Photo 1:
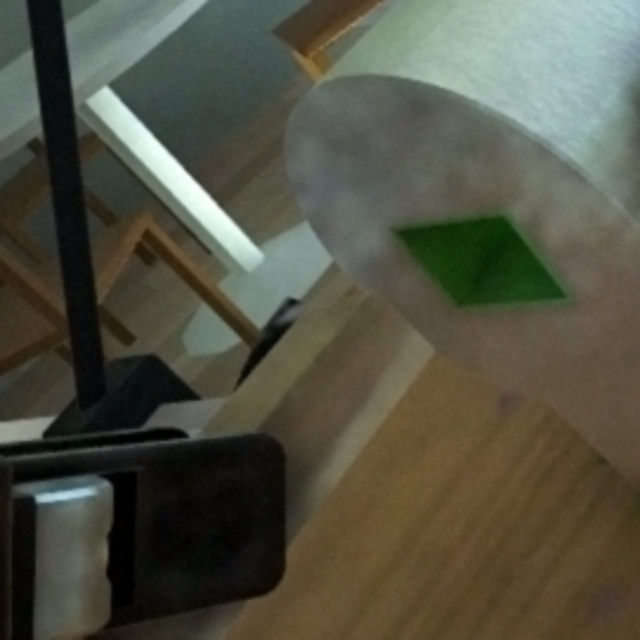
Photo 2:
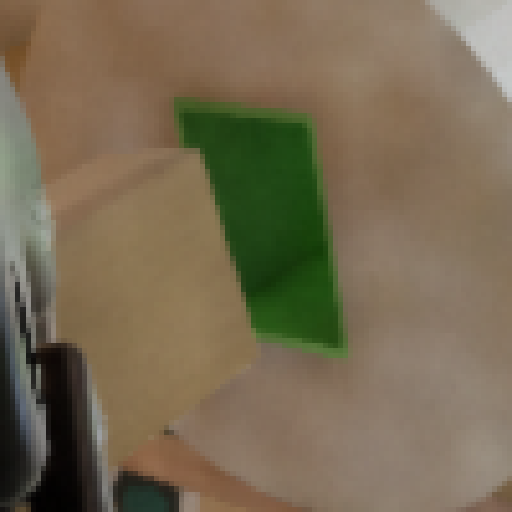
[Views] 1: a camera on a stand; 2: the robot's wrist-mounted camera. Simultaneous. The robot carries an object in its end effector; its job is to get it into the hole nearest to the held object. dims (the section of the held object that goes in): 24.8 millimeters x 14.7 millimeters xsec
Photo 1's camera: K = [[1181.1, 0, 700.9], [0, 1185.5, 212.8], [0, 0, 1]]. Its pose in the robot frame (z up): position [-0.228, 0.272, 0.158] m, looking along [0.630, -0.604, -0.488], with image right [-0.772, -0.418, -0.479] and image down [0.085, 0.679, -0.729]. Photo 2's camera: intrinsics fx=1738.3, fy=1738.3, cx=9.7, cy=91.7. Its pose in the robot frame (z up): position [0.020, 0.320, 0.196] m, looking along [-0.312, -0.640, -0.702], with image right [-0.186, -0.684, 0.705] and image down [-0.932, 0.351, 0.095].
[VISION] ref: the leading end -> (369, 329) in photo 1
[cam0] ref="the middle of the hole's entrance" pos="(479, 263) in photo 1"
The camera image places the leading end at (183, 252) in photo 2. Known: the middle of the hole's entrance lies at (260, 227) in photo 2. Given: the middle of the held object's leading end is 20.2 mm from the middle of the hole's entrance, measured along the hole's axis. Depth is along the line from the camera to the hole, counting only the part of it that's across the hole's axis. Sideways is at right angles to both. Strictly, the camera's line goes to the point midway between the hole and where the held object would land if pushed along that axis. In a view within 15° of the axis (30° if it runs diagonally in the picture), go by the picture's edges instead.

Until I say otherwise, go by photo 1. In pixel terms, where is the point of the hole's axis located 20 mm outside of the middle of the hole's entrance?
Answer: (415, 350)
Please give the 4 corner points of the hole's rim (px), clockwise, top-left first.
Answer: (395, 231), (504, 215), (568, 298), (458, 305)
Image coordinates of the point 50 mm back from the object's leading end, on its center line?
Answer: (157, 593)
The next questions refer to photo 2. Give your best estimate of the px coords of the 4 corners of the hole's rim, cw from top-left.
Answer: (179, 108), (308, 123), (342, 349), (217, 321)
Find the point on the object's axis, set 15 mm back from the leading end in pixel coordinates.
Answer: (95, 310)
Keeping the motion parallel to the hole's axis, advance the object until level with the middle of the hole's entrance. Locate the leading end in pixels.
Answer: (289, 182)
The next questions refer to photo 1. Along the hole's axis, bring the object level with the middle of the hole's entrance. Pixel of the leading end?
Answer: (436, 244)
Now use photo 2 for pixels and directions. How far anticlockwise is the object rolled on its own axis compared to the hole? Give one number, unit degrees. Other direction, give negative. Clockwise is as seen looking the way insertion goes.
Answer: 8
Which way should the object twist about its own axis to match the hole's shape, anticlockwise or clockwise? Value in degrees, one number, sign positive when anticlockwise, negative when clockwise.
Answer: -8
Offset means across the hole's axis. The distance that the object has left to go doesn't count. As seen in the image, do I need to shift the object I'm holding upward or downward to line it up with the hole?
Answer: downward
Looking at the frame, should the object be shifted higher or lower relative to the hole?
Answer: Lower
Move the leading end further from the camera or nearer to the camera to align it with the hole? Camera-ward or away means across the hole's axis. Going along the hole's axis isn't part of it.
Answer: Further
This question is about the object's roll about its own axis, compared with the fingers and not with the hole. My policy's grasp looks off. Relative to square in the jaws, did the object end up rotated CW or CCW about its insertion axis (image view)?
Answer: CCW
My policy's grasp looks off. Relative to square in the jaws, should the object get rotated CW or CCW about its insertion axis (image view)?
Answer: CW
